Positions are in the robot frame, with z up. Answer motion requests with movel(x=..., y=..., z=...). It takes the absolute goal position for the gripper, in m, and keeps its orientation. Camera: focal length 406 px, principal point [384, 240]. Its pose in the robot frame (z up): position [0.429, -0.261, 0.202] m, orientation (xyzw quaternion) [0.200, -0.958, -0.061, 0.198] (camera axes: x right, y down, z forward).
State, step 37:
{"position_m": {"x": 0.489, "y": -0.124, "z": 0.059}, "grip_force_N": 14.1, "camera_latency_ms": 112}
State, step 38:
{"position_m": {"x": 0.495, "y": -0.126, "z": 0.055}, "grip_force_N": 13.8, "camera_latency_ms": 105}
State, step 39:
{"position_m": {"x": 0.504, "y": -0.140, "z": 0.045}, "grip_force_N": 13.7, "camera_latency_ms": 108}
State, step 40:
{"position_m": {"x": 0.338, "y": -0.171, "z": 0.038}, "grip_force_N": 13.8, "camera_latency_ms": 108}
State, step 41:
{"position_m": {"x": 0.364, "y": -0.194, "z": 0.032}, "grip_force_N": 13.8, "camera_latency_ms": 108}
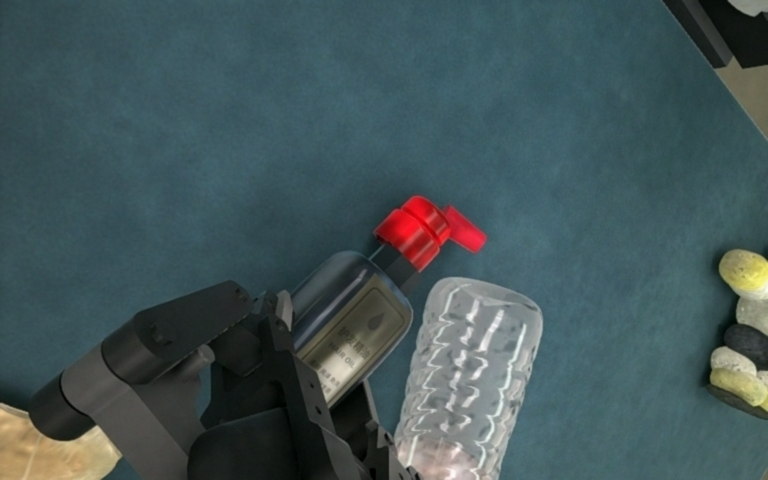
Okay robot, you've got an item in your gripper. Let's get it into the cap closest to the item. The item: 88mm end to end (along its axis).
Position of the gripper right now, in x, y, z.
{"x": 0.364, "y": -0.194, "z": 0.032}
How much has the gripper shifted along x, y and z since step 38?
{"x": -0.131, "y": -0.068, "z": -0.023}
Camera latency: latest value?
108 ms
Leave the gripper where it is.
movel(x=0.364, y=-0.194, z=0.032)
